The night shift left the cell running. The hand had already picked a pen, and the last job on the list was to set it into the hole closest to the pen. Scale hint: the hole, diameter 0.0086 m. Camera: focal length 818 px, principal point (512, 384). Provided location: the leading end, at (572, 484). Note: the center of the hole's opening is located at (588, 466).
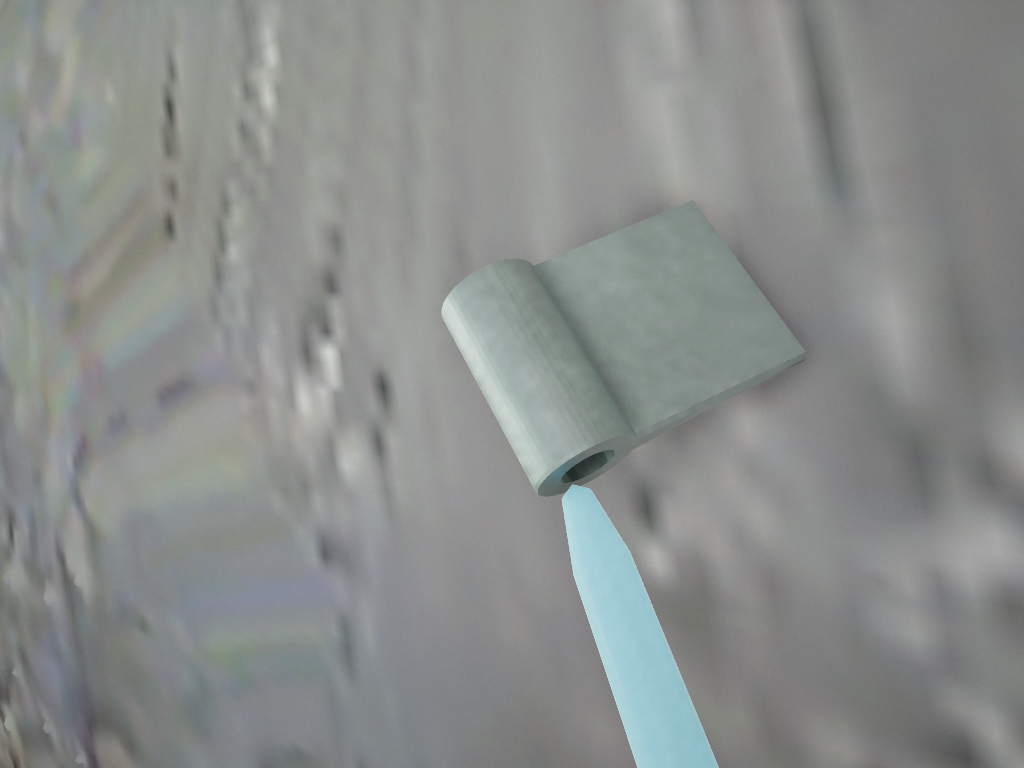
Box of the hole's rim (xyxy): [561, 449, 614, 483]
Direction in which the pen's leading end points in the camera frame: [-0.25, -0.73, 0.63]
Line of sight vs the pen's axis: 59°
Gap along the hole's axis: 1.1 mm

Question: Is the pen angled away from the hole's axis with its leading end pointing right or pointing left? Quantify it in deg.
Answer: 7° right

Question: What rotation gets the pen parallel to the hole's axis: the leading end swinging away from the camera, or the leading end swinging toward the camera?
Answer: Toward

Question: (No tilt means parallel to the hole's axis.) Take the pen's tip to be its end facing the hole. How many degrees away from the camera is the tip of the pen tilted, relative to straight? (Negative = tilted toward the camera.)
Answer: 17°
